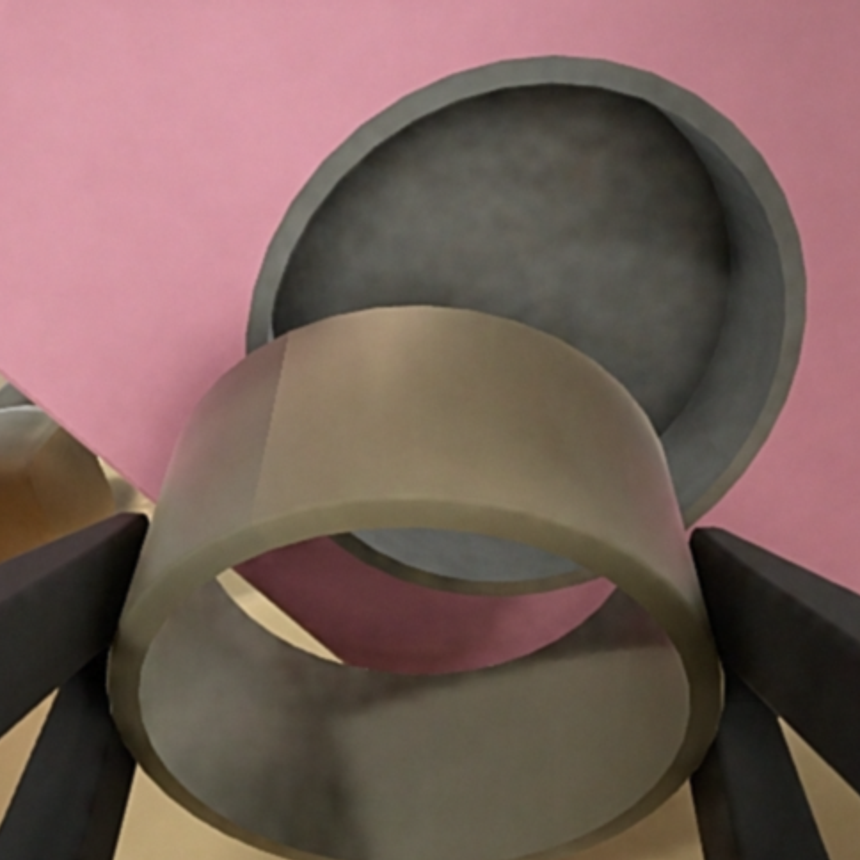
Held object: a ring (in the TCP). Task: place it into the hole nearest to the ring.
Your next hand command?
Tilt the ring's back end 9 deg to the right and 8 deg toward the viewer, pivoting on its leading end. Move the ring 17.2 mm to the right and 10.2 mm toward the viewer. Then guide it straight in.
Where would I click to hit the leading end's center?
(416, 528)
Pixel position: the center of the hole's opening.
(527, 368)
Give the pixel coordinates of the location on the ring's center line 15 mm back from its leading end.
(414, 626)
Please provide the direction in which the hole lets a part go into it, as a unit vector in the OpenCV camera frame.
[-0.07, -0.56, 0.83]
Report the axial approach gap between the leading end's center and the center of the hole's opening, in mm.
8.7
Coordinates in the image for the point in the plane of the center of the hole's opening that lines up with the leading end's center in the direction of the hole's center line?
(409, 490)
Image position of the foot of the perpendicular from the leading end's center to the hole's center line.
(543, 400)
